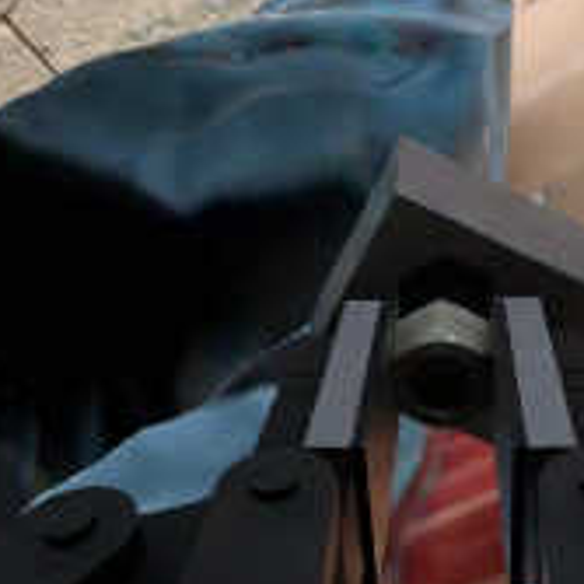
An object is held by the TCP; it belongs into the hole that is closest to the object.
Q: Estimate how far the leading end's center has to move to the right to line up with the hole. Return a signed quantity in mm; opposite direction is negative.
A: +0.8
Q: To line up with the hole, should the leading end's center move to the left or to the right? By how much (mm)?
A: 0.8 mm right
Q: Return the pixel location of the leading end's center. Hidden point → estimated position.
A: [441, 345]
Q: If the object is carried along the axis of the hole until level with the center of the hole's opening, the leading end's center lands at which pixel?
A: [440, 295]
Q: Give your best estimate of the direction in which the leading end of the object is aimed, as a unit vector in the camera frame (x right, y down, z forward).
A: [0.05, -0.48, 0.87]
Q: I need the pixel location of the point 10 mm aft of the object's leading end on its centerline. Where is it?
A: [441, 381]
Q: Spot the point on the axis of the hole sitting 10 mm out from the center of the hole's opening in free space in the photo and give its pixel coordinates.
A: [446, 336]
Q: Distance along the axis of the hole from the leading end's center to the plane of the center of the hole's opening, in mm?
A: 15.2 mm
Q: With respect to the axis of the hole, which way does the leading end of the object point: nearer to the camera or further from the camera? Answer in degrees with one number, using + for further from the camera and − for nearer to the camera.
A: +3
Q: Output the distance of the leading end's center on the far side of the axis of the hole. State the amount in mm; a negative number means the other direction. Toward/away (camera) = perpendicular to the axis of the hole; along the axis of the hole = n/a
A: -1.7
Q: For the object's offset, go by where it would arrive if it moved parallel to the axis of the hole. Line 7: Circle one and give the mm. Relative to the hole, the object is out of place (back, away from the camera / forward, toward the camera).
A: Forward, toward the camera, 1.7 mm
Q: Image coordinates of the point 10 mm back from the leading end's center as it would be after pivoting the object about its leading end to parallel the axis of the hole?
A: [442, 384]
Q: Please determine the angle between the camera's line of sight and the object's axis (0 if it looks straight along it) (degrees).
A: 31
